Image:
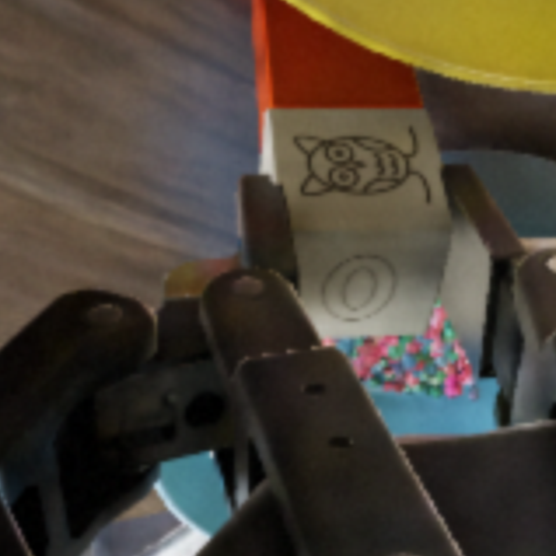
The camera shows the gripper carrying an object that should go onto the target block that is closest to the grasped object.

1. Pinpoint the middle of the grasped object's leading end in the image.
[338, 164]
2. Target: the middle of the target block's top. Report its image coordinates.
[342, 164]
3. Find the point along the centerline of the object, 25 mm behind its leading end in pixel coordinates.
[355, 267]
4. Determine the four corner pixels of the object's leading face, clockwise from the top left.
[264, 105], [427, 105], [402, 216], [255, 218]
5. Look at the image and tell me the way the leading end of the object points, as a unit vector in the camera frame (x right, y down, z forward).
[-0.04, -0.63, 0.77]
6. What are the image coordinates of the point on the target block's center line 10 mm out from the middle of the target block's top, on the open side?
[348, 202]
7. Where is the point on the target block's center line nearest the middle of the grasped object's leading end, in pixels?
[343, 170]
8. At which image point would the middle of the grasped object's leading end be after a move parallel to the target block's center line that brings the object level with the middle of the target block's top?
[337, 158]
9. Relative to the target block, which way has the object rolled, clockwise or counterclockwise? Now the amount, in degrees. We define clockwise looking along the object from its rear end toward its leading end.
clockwise, 2°
